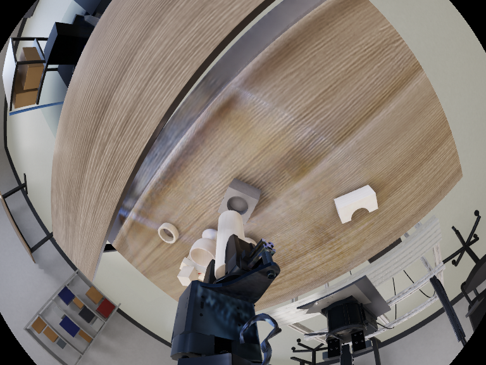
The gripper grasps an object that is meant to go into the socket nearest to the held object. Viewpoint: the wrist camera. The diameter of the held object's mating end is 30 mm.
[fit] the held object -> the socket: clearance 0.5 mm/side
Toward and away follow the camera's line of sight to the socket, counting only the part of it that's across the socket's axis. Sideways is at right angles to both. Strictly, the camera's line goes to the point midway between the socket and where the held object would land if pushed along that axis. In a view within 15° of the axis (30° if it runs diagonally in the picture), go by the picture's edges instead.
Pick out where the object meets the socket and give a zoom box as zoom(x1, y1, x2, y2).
zoom(190, 160, 290, 260)
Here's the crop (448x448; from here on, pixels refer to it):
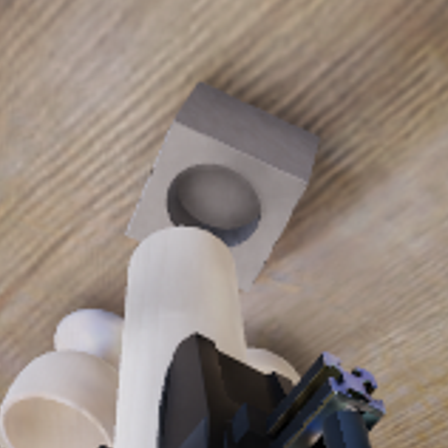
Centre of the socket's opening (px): [212, 207]
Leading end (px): [182, 273]
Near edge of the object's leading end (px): [200, 228]
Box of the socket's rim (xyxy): [166, 163, 260, 248]
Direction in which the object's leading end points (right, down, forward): [-0.07, -0.33, 0.94]
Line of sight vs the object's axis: 30.8°
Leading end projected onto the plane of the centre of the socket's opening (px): [211, 207]
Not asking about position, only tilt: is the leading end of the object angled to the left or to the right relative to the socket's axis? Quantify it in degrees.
Left, 12.7°
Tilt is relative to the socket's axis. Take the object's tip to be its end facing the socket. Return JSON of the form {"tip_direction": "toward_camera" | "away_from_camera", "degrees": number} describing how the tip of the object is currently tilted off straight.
{"tip_direction": "away_from_camera", "degrees": 8.8}
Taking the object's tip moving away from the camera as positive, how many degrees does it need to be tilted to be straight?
-8.8°
